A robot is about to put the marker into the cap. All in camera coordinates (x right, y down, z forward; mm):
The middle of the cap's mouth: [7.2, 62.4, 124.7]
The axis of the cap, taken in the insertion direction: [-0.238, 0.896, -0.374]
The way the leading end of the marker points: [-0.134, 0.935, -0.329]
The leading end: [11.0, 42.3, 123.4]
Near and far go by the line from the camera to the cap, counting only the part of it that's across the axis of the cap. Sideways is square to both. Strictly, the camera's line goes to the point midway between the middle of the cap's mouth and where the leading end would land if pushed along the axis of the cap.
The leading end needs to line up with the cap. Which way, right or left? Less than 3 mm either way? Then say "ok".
ok

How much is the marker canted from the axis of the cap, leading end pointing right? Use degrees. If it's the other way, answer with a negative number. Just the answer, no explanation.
6

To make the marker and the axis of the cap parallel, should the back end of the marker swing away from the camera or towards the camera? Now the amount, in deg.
away, 4 degrees

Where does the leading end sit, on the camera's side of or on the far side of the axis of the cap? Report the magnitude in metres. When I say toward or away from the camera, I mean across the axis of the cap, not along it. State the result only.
camera's side, 0.0090 m
